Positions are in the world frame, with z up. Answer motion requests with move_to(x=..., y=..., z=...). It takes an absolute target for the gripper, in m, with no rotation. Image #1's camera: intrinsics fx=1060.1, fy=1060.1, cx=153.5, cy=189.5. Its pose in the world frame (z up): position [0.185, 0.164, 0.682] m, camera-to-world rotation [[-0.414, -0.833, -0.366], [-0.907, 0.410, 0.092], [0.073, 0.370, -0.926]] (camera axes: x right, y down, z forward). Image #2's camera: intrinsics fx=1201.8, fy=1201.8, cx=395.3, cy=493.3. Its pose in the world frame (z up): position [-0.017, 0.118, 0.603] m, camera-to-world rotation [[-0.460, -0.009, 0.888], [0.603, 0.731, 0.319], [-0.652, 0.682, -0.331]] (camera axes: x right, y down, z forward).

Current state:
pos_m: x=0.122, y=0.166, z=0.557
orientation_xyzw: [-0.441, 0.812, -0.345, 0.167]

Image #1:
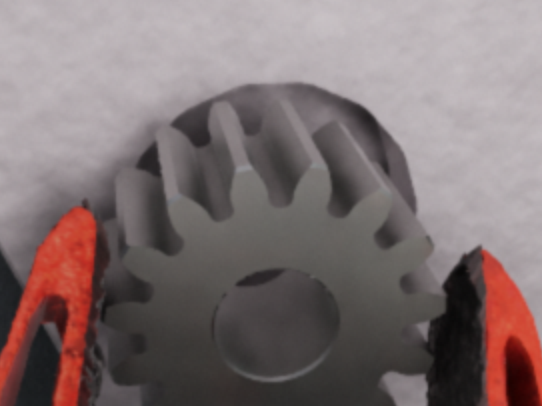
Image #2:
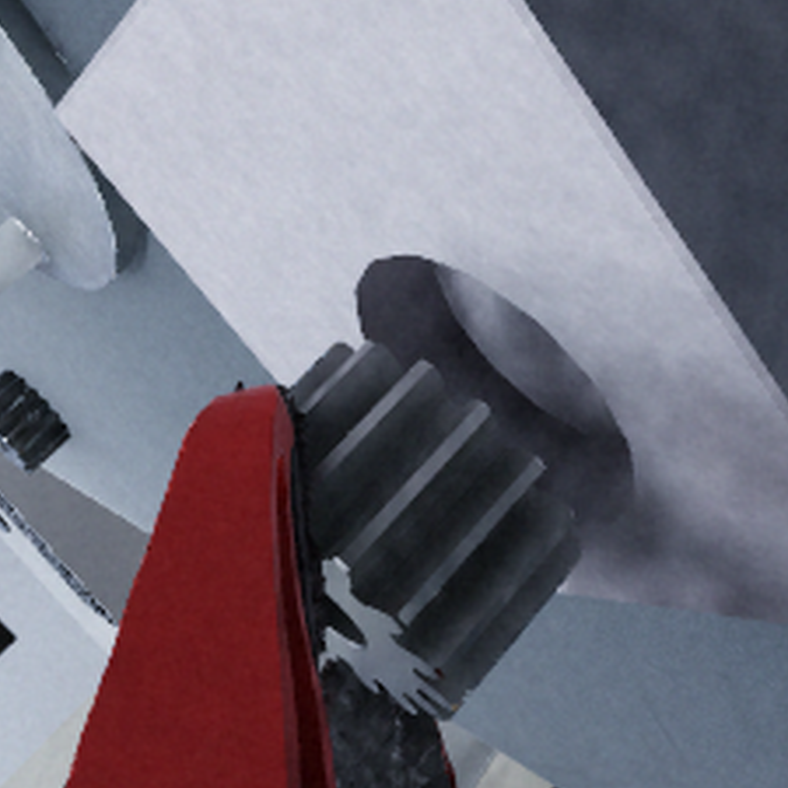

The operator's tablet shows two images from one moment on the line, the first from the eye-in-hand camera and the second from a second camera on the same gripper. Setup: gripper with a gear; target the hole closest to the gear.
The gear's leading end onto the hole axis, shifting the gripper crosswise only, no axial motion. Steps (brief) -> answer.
Now at x=0.122, y=0.166, z=0.557
Move by x=-0.004, y=-0.004, z=0.000
x: 0.122 - 0.004 = 0.118
y: 0.166 - 0.004 = 0.162
z: 0.557 + 0.000 = 0.557
So: move_to(x=0.118, y=0.162, z=0.557)
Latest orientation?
[-0.441, 0.812, -0.345, 0.167]
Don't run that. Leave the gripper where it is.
move_to(x=0.122, y=0.166, z=0.557)
